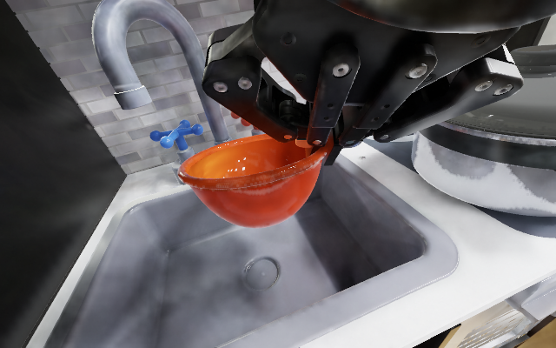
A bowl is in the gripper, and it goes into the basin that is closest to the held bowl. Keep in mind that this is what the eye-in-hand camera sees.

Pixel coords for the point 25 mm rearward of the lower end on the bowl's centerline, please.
(260,181)

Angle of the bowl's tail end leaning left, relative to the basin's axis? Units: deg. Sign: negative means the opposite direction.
-4.1

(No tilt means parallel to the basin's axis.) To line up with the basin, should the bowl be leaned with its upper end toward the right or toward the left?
Its upper end should be leaned toward the left.

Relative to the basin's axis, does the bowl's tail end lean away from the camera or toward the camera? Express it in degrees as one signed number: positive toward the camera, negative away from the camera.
-10.4

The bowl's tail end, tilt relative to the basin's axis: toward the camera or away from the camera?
Away

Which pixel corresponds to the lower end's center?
(265,208)

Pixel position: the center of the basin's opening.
(242,222)

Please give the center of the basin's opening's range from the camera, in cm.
18.5 cm

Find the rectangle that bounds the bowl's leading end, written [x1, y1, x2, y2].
[231, 191, 299, 229]

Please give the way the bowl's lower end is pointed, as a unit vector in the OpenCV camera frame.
[0.15, 0.91, 0.38]

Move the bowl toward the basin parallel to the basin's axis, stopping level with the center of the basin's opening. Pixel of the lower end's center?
(266,213)

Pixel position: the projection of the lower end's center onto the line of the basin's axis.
(240,217)

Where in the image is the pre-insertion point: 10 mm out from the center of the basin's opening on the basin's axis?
(238,214)

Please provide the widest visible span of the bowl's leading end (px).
68

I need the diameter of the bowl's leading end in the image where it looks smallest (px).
36
